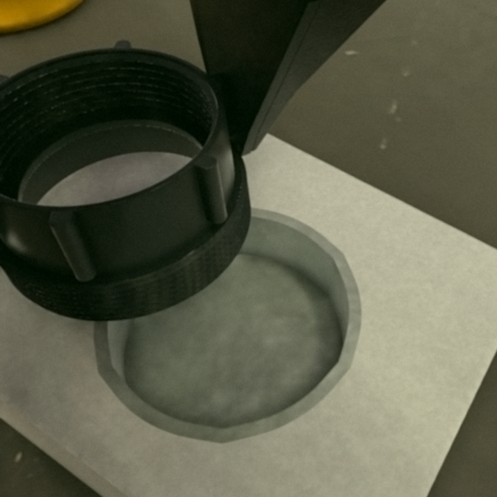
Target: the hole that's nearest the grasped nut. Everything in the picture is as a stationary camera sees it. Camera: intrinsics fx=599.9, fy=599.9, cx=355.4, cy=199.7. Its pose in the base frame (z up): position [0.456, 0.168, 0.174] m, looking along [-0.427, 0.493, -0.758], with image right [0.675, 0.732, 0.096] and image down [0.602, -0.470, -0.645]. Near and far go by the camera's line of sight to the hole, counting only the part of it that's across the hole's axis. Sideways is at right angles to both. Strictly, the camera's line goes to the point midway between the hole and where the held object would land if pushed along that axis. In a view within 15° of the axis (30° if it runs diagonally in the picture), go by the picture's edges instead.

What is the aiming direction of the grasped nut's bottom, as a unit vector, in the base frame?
[0.07, 0.01, -1.00]
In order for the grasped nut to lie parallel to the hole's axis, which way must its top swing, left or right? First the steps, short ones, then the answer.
Bottom at (134, 222)
30 mm back along its center line: (100, 125)
If it were straight, that would be at (106, 131)
The difference has a component of 5.6 px left
At about 5.27 px/mm, that's 5.6 / 5.27 = 1.1 mm
Its top leans asin(1.1 / 30) = 2° that way, so its bottom points right
Answer: Right
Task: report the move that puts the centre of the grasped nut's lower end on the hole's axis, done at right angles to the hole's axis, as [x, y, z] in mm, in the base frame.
[26.4, 8.6, 0.0]
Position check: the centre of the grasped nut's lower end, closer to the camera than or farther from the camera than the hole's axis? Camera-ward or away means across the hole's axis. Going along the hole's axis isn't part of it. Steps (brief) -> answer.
Bottom at (134, 222), hole at (232, 307)
Gap along the axis ≈ 14.6 mm
Pushed straight in, it lands at (144, 257)
Its miss has a component of 69.3 px farther from the camera
Scale that way ≈ 3.3 px/mm
Offset = 69.3 / 3.3 = 21.0 mm
Answer: Farther
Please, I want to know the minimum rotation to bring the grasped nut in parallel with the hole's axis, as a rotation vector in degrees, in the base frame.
[0, 4, 0]
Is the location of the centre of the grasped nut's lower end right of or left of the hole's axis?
Left
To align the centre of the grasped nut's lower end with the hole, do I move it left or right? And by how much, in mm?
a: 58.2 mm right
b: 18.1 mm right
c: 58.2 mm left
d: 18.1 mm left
b
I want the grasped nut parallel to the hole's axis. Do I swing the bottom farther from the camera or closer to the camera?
Farther
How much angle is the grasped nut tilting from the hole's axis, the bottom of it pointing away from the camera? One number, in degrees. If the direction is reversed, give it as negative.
-4
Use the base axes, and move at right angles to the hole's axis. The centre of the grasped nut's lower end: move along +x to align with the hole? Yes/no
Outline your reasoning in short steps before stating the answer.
Move right ≈ 18.1 mm, along [0.39, 0.92, 0.00]
Move farther from the camera ≈ -21.0 mm, along [-0.92, 0.39, 0.00]
x: 18.1 × 0.39 + -21.0 × -0.92 = 26.4 mm
Answer: Yes
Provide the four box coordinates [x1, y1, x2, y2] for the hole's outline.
[107, 214, 349, 428]
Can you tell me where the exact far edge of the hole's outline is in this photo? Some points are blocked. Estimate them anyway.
(208, 217)
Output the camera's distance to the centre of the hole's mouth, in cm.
15.4 cm
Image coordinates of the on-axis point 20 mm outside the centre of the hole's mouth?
(226, 261)
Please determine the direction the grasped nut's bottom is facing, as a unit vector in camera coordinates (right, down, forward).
[-0.04, 0.68, 0.73]
